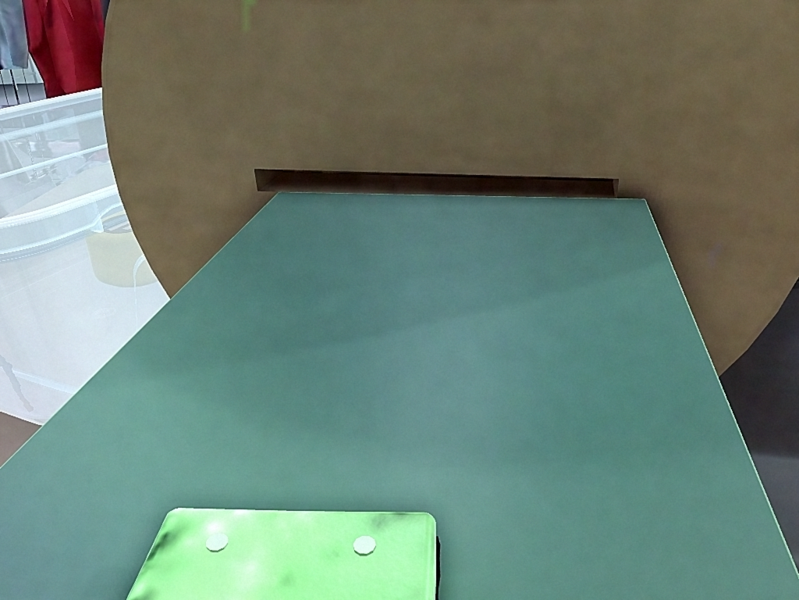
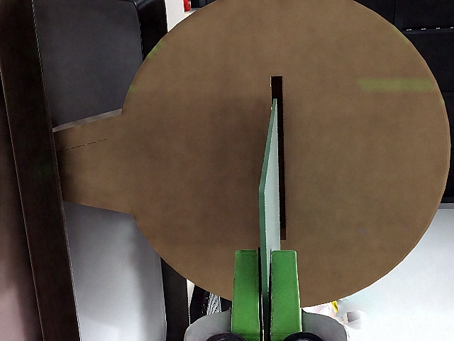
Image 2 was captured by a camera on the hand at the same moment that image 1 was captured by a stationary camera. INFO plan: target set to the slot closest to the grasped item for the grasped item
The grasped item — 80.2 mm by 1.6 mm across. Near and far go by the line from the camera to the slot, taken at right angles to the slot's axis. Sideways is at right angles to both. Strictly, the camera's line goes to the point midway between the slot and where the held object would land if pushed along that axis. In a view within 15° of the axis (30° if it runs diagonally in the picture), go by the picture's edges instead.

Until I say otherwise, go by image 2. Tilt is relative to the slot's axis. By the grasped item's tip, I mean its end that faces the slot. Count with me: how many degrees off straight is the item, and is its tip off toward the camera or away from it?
3 degrees, toward the camera.

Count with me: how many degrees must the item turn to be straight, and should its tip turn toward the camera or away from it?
3 degrees, away from the camera.

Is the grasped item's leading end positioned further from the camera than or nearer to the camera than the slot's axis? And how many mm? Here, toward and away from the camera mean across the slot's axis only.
7.5 mm further

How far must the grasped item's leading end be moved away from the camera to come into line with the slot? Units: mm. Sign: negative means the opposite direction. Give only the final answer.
-7.5

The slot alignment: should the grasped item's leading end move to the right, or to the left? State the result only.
Right

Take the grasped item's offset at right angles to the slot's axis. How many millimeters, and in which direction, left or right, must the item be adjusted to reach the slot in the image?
0.7 mm, right

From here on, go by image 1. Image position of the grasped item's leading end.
(452, 198)

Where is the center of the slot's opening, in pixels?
(424, 185)

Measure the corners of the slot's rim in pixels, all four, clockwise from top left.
(254, 168), (619, 178), (616, 204), (257, 191)

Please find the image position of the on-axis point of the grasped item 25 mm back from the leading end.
(437, 245)

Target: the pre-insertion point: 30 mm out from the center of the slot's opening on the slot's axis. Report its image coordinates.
(391, 234)

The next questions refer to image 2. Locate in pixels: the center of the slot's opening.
(278, 161)

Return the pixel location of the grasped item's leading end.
(277, 179)

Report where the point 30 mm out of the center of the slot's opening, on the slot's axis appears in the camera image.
(278, 178)

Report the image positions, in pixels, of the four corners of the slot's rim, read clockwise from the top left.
(270, 76), (282, 75), (286, 239), (275, 240)

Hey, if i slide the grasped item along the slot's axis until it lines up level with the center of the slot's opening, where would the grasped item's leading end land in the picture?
(277, 175)

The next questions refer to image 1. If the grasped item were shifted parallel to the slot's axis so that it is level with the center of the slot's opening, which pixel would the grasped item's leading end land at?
(456, 190)
